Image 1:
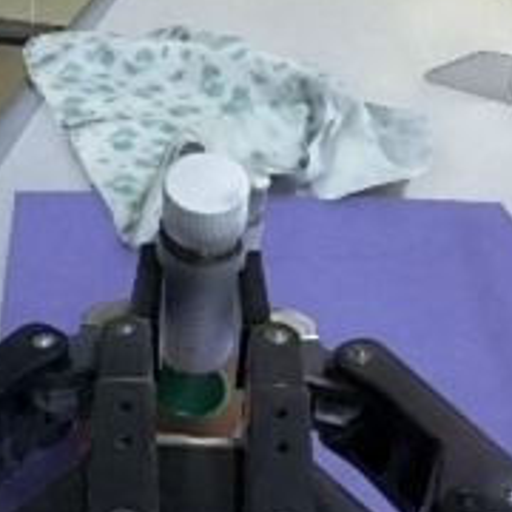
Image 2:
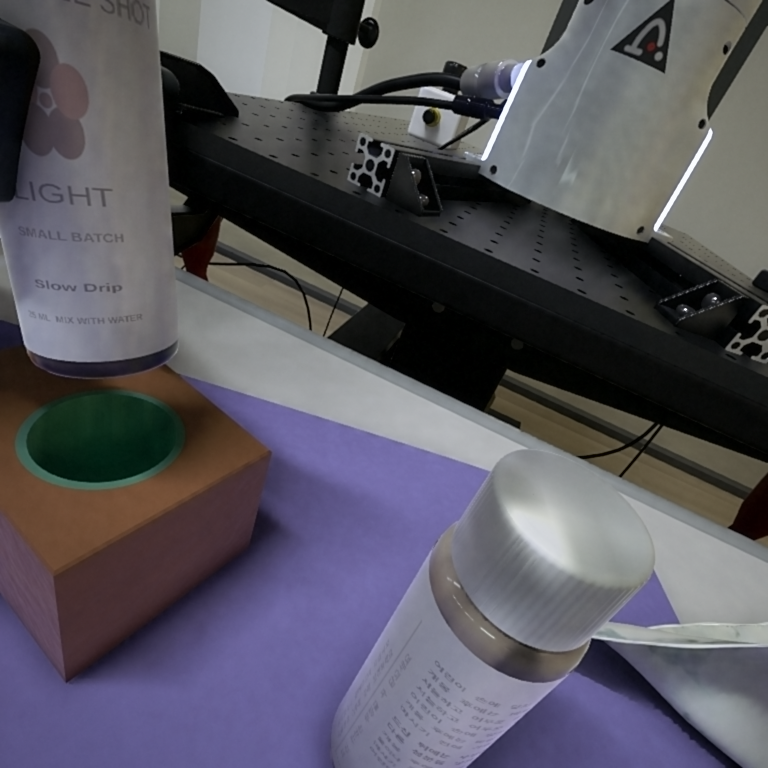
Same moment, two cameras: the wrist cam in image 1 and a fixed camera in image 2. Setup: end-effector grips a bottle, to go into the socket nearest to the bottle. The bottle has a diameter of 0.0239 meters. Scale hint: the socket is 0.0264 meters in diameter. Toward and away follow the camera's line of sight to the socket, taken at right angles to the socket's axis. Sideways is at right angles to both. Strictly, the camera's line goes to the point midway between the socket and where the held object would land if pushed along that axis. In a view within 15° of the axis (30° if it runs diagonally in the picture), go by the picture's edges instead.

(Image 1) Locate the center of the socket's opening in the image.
[188, 386]

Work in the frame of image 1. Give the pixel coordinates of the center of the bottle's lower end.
[195, 347]

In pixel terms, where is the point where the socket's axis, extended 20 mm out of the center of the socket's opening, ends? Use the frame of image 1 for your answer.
[195, 348]

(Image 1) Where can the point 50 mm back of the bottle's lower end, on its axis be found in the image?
[201, 252]

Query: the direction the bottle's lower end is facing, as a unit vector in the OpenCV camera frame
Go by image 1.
[-0.07, 0.62, 0.78]

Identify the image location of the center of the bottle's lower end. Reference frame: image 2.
[109, 354]

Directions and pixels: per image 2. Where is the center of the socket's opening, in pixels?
[107, 433]

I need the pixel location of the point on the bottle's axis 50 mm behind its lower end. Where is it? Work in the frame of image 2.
[62, 18]

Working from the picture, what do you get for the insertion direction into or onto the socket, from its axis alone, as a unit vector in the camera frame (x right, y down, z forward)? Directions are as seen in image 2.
[-0.31, 0.80, 0.52]

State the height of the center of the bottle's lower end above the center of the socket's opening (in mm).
20.0 mm

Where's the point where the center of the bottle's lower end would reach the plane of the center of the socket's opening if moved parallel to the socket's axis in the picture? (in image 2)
[110, 434]

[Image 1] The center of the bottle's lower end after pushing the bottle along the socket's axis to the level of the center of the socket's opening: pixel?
[188, 385]

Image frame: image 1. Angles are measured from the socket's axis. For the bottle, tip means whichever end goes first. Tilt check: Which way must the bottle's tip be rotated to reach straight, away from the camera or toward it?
The tip must be rotated 13° toward the camera.

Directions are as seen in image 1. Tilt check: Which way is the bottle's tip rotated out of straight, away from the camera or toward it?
The tip is rotated 13° away from the camera.

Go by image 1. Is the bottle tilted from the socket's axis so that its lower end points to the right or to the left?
right

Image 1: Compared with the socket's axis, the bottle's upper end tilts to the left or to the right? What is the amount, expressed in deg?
left, 3 degrees

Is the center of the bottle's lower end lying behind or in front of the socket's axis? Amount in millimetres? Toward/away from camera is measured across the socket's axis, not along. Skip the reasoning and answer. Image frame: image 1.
behind, 0.6 mm

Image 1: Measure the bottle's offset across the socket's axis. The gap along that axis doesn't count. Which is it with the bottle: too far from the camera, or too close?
Too far from the camera, 0.6 mm.
